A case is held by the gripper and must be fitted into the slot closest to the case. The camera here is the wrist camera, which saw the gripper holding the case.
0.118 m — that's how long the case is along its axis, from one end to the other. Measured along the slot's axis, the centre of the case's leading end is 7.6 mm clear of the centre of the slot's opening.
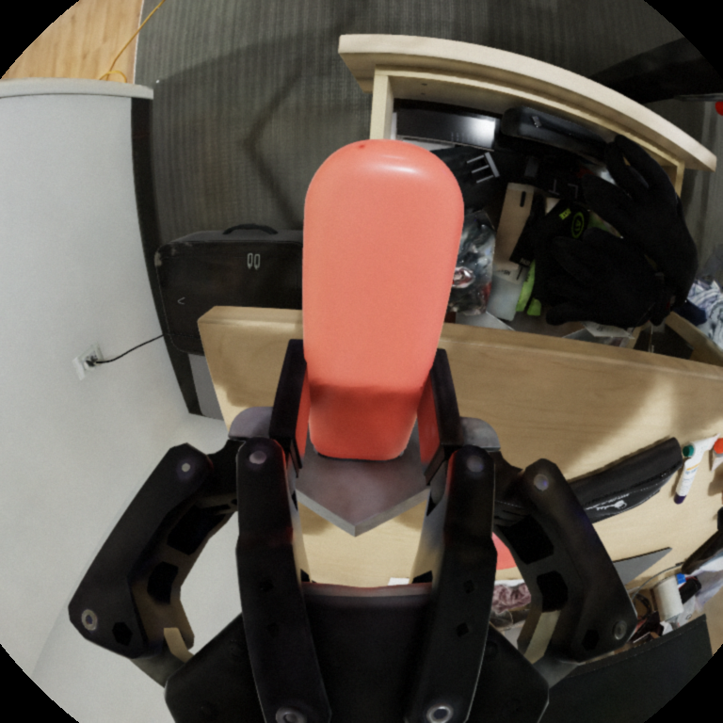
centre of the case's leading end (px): (358, 442)
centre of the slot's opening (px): (358, 442)
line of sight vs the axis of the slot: 31 deg
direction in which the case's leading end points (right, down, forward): [-0.07, 0.70, 0.72]
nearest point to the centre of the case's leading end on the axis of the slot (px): (358, 434)
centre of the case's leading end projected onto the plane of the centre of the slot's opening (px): (358, 450)
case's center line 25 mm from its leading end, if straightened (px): (358, 409)
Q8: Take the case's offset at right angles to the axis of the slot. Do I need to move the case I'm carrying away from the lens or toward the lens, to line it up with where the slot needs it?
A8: I need to move it away from the lens.
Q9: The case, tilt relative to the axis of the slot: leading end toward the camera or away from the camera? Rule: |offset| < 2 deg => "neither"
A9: neither
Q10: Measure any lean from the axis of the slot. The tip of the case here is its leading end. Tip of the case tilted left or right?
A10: Left
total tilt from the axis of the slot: 3 deg
